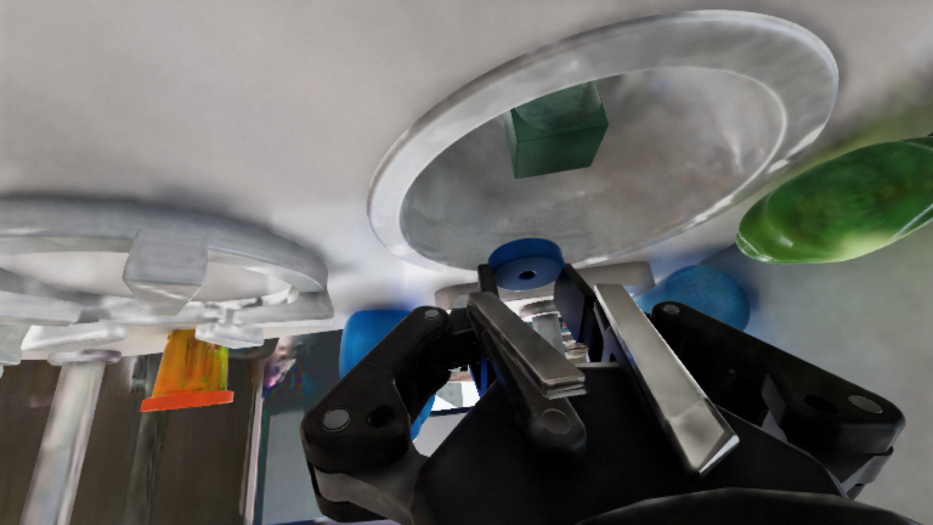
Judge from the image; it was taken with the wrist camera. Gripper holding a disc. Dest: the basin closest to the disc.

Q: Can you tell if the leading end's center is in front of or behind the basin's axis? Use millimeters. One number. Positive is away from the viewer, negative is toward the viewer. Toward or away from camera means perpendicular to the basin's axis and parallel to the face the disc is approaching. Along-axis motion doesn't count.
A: +18.2
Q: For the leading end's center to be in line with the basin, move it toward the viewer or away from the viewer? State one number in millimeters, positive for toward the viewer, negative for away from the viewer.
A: +18.2
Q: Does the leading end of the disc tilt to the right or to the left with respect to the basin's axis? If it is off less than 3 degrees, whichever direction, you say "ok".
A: ok
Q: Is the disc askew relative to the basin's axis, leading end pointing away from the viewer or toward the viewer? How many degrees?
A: Away, 12 degrees
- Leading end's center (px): (523, 257)
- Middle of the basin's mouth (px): (568, 215)
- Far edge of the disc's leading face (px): (529, 273)
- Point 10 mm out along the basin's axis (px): (574, 237)
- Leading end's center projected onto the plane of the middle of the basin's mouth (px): (521, 242)
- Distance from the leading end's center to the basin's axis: 29.6 mm
